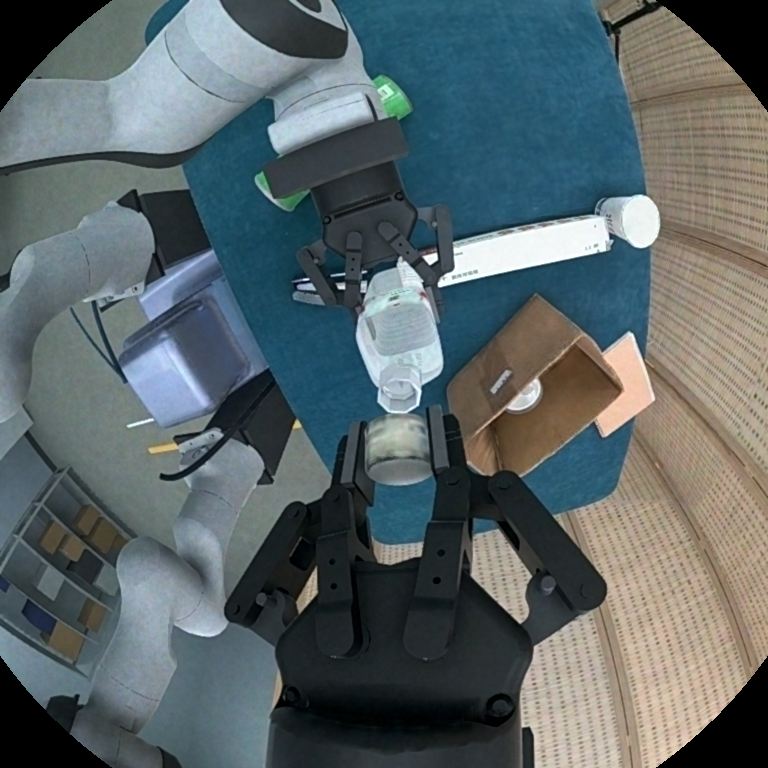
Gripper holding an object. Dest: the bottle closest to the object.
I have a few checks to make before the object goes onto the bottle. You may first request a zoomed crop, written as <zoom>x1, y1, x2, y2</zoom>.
<zoom>260, 320, 460, 520</zoom>
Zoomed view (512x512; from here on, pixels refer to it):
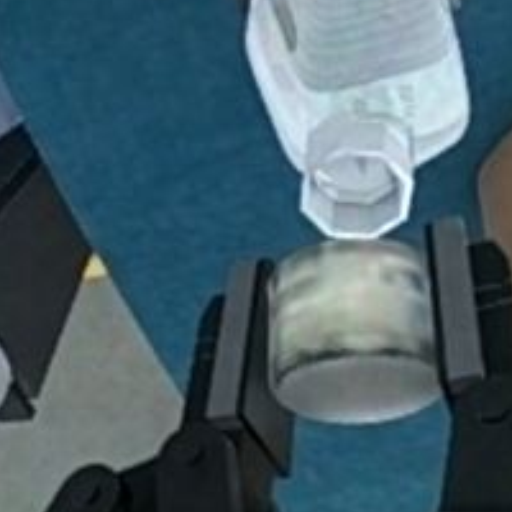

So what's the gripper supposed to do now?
Swing the object's back end 3° to the left and 17° toward the viewer, pivoting on its leading end. Shift the object 6 mm away from the viewer. Then push it straight on.
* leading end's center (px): (355, 287)
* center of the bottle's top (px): (356, 195)
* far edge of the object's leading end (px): (354, 330)
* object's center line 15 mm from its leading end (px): (359, 359)
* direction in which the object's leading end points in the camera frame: [-0.02, -0.76, 0.65]
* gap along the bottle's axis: 39 mm
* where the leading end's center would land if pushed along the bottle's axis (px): (354, 172)
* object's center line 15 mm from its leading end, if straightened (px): (355, 344)
